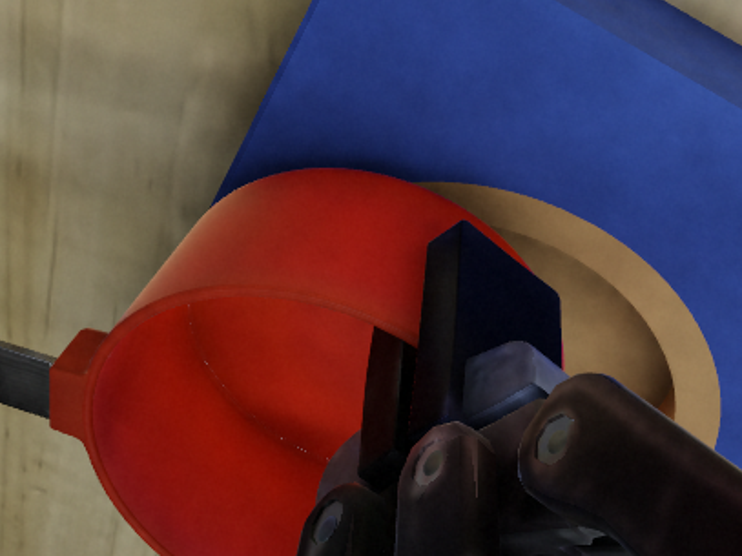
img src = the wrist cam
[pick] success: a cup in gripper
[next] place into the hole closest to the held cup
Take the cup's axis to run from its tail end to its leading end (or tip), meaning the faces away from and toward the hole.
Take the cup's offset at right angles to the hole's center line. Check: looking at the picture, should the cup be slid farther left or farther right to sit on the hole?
Farther right
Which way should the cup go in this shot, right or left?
It should go right.
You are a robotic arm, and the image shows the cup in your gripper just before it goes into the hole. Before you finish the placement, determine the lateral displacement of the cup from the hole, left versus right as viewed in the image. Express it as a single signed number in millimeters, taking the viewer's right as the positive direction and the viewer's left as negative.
-20.8 mm
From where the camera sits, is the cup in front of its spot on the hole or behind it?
in front
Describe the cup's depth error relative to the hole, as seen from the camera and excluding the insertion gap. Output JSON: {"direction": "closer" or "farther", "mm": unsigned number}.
{"direction": "closer", "mm": 6.8}
